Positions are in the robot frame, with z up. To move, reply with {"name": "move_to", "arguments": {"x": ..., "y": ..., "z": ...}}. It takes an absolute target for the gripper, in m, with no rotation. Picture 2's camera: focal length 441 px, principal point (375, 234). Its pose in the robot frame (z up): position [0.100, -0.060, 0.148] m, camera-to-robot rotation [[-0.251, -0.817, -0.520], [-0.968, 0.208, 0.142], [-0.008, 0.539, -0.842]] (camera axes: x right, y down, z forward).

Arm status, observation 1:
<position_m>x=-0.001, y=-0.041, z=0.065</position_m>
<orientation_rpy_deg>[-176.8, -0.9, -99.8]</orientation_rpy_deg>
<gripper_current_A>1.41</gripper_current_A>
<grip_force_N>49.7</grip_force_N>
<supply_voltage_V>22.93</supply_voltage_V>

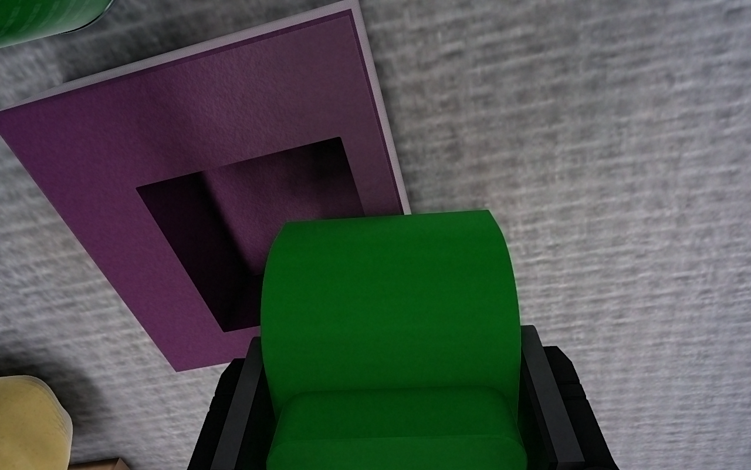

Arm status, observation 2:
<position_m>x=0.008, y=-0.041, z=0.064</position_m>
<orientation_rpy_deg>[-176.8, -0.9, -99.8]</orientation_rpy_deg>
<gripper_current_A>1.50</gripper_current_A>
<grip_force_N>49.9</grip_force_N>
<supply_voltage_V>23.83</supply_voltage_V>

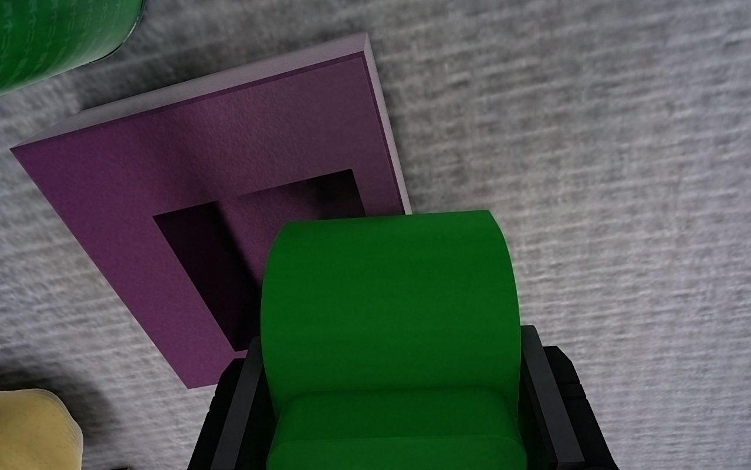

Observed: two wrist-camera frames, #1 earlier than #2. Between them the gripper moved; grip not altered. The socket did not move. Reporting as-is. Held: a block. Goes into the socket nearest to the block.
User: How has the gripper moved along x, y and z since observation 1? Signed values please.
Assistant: x=0.009, y=0.000, z=-0.001

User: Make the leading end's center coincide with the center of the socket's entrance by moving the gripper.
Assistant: {"name": "move_to", "arguments": {"x": 0.023, "y": -0.009, "z": 0.058}}

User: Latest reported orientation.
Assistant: [-176.8, -0.9, -99.8]
